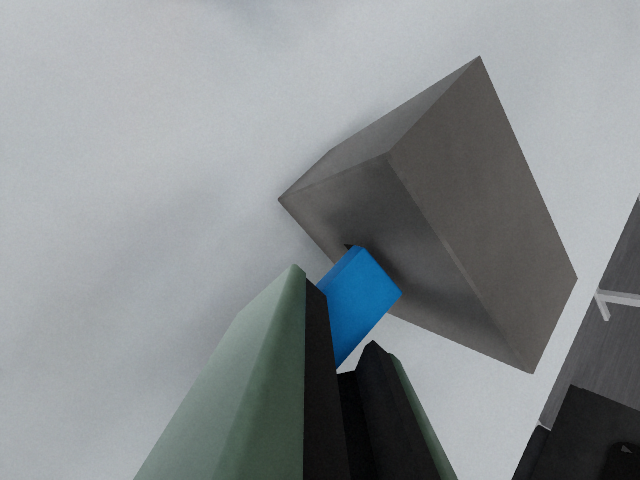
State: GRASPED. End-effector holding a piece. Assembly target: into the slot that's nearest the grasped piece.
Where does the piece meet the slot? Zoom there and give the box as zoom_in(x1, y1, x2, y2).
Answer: zoom_in(310, 180, 500, 370)
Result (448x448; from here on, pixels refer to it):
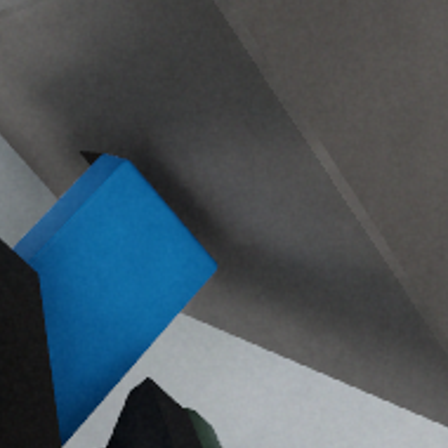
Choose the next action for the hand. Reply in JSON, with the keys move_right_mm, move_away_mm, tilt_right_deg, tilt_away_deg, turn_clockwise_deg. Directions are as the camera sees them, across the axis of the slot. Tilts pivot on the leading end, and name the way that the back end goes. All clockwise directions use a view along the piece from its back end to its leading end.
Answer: {"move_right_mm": -3.8, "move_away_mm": 14.7, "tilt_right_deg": 4, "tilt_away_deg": -7, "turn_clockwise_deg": 2}
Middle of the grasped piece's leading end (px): (162, 208)
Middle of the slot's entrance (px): (133, 201)
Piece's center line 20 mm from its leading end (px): (58, 322)
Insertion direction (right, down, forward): [0.65, -0.70, 0.29]
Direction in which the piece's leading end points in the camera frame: [0.69, -0.70, 0.17]
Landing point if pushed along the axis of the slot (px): (177, 189)
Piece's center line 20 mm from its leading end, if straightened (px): (67, 329)
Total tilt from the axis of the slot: 8°
